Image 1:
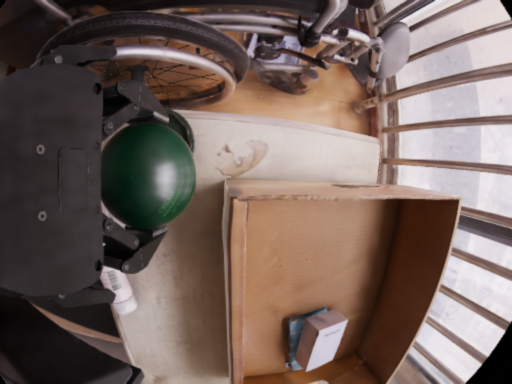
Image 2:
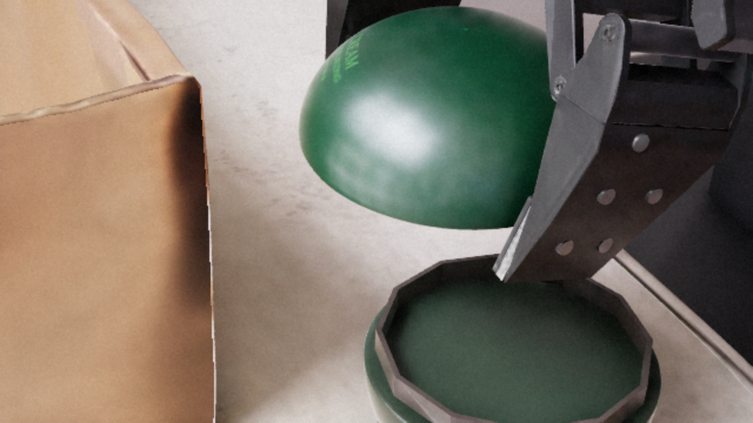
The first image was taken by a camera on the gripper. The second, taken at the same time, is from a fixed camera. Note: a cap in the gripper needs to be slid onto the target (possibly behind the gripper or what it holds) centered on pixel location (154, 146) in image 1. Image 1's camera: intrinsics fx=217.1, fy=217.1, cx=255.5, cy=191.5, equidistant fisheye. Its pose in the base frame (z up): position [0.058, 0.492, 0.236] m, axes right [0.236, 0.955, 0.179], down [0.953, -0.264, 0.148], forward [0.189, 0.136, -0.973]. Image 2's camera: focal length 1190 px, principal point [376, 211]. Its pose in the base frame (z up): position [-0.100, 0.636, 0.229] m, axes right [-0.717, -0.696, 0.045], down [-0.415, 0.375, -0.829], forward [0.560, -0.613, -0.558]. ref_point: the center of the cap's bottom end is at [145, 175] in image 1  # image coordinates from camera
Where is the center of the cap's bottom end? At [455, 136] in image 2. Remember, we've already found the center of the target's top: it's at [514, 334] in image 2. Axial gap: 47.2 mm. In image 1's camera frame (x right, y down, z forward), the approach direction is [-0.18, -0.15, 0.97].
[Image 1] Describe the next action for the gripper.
Tilt the cap's back end 3° toward the bottom of the picture and 2° to the far side, pivoting on its leading end. Shift the cap 24 mm toward the top of the picture and 7 mm to the far side. Then guide it straight on.
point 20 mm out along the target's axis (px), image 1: [147, 144]
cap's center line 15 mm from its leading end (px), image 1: [138, 176]
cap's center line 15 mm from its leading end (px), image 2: [460, 83]
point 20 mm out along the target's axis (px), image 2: [523, 271]
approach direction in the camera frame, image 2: [-0.04, 0.83, 0.56]
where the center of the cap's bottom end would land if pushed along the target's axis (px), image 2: [440, 290]
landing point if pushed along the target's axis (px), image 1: [161, 171]
